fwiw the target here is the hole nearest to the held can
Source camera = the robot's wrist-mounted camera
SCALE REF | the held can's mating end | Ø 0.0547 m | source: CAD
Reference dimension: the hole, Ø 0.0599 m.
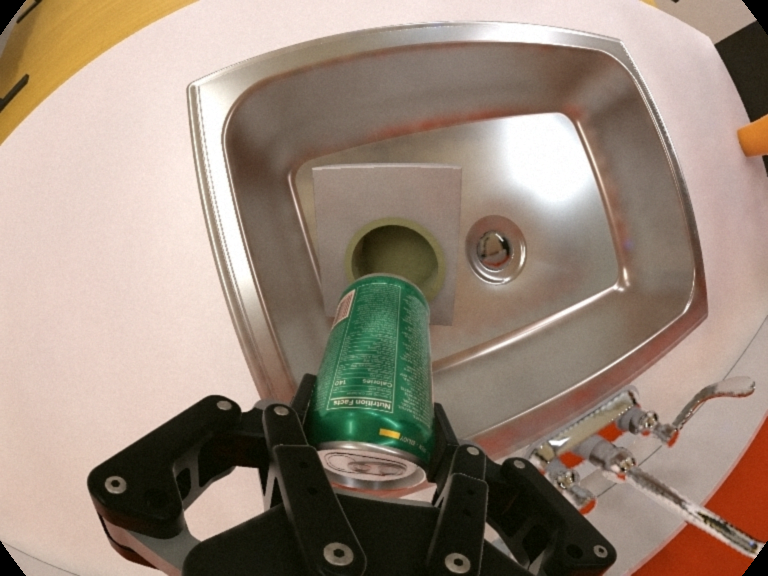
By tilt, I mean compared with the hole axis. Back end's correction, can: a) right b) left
b
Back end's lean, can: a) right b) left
a
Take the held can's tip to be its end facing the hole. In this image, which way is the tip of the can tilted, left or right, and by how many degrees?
Left, 9 degrees
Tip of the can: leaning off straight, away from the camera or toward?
Toward
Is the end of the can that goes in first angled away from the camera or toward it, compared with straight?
toward
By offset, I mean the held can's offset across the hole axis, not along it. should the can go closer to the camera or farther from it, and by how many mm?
closer to the camera, 12.4 mm
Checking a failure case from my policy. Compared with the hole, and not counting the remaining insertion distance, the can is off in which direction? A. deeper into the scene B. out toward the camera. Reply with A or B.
A
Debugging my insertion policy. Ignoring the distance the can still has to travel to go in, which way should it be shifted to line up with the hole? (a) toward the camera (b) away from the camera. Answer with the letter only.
a
